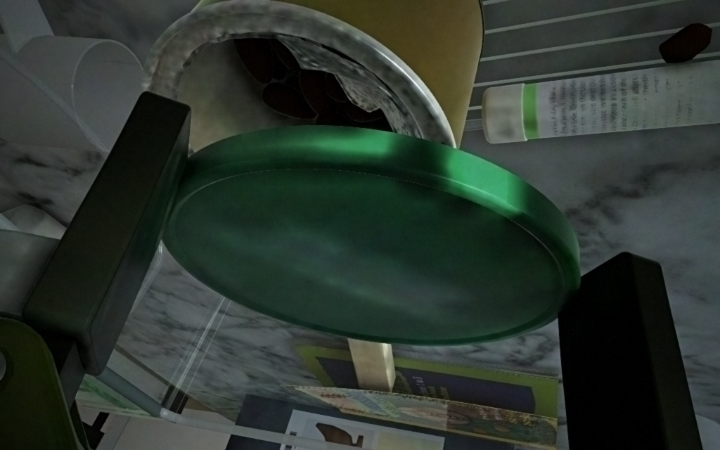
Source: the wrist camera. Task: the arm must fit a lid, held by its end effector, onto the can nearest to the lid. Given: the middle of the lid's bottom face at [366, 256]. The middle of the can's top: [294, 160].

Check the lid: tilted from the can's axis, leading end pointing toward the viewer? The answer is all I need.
yes
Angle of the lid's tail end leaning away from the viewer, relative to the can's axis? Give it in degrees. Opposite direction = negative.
7.4
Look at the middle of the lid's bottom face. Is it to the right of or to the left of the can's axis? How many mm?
24.8 mm right
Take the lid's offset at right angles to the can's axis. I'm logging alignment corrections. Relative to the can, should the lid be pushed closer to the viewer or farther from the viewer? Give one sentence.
It should be pushed farther from the viewer.
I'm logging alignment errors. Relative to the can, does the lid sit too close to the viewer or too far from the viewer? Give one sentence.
It sits too close to the viewer.
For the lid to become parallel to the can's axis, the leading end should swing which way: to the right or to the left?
right
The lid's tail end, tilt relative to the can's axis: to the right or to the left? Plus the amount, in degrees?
8.5 degrees right
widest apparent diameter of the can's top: 338 px
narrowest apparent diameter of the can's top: 222 px
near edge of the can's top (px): [334, 23]
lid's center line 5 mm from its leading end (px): [362, 276]
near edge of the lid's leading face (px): [448, 144]
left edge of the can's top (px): [139, 95]
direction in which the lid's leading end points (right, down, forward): [0.16, -0.87, 0.47]
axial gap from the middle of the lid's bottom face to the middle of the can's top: 28.2 mm
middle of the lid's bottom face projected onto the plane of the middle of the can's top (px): [394, 167]
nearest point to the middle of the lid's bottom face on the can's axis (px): [253, 242]
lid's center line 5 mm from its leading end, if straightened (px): [360, 274]
